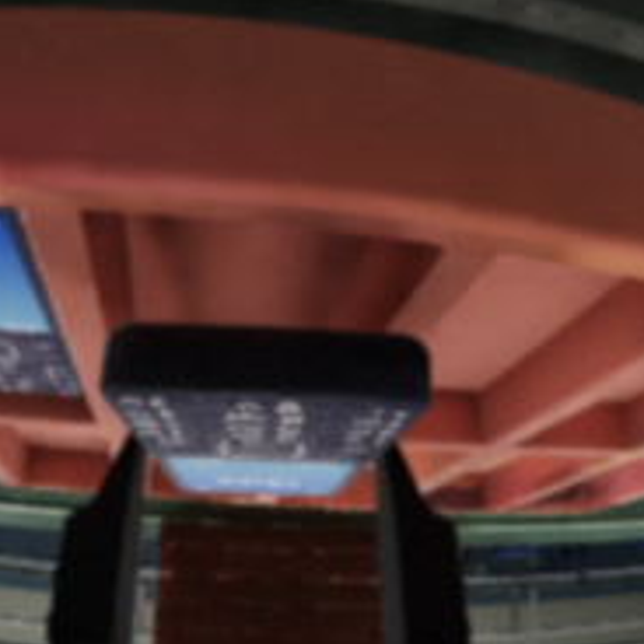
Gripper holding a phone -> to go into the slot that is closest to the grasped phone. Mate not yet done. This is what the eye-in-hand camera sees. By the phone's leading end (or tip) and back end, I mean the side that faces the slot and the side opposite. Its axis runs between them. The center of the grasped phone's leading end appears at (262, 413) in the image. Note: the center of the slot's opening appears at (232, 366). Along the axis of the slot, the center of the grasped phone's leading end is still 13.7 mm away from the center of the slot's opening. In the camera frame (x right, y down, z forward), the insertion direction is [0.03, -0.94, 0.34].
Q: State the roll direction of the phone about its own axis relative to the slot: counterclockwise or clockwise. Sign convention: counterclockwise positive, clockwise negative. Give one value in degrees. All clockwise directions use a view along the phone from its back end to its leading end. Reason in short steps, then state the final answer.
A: Across its leading end, its midline runs from (163, 409) to (361, 417)
Matched to the slot, that would run from (162, 407) to (358, 419)
So it's rolled about 6° counterclockwise
Answer: +6

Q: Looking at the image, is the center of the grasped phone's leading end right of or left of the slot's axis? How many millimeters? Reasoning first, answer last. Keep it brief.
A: Leading end at (262, 413), slot at (232, 366)
Gap along the axis ≈ 13.7 mm
Pushed straight in, it lands at (264, 363)
Its miss has a component of 31.3 px right
Scale that way ≈ 3.78 px/mm
Offset = 31.3 / 3.78 = 8.3 mm
Answer: Right, 8.3 mm

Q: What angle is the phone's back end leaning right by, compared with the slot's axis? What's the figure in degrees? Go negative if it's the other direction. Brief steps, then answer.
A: Leading end at (262, 413)
10 mm back along its center line: (261, 452)
If it were straight, that would be at (261, 451)
The difference has a component of 0.1 px left
At about 3.97 px/mm, that's 0.1 / 3.97 = 0.0 mm
Its back end leans asin(0.0 / 10) = 0° that way
Answer: 0

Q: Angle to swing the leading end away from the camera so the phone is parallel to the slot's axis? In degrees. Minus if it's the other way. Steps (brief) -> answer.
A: If it were straight, the phone would be seen about 74° from end-on
It's seen about 76° from end-on
Its back end leans 76 - 74 = 2° away from the camera, so its leading end points toward the camera
Answer: +2

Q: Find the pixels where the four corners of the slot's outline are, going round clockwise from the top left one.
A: (79, 208), (447, 245), (303, 437), (129, 425)

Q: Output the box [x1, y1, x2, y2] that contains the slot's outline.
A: [79, 208, 447, 437]

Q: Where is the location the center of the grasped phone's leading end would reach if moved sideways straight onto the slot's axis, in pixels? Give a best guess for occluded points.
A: (230, 415)
